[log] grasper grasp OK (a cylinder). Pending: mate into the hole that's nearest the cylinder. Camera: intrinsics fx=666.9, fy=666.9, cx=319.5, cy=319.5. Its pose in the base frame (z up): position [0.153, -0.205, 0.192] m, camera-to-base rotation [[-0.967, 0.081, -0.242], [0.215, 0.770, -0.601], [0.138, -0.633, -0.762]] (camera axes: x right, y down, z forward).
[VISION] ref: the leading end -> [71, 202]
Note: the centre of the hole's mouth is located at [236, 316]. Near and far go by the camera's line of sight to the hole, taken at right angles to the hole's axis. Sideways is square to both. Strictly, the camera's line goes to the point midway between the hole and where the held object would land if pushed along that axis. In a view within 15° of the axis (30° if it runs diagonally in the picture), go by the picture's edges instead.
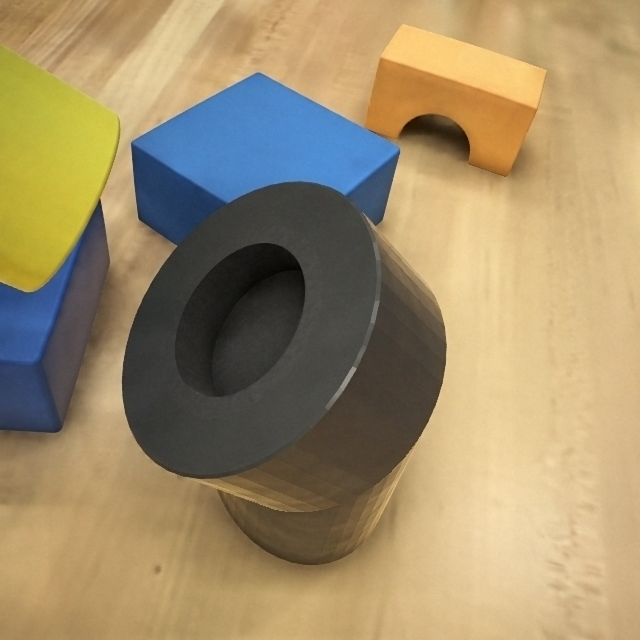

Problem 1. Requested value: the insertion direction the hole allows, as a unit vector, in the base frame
[-0.66, 0.00, -0.75]

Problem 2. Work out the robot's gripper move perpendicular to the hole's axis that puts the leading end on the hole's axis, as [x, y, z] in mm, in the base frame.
[-2.8, 6.5, 2.5]

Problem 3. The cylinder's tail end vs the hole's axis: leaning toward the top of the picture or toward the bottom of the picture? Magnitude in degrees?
8° down

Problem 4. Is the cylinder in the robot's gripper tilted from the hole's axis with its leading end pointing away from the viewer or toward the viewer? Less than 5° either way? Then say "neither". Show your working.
If it were straight, the cylinder would be seen about 65° from end-on
It's seen about 78° from end-on
Its tail end leans 78 - 65 = 13° away from the viewer, so its leading end points toward the viewer
Final answer: Toward

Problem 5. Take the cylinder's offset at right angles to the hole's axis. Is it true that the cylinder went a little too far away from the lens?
Yes

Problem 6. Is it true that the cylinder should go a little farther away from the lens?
No

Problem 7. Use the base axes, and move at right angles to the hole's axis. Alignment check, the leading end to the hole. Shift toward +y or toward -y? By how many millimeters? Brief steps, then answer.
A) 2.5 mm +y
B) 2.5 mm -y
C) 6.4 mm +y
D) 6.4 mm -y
Move toward the bottom of the picture ≈ 0.5 mm, along [0.62, 0.56, -0.55]
Move away from the viewer ≈ -7.4 mm, along [0.42, -0.83, -0.37]
y: 0.5 × 0.56 + -7.4 × -0.83 = 6.4 mm
Final answer: C
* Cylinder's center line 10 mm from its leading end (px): [21, 177]
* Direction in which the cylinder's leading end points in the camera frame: [0.73, 0.37, 0.57]
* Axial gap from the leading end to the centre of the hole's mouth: 45.2 mm
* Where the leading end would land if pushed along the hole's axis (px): [221, 303]
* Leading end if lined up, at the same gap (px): [85, 214]
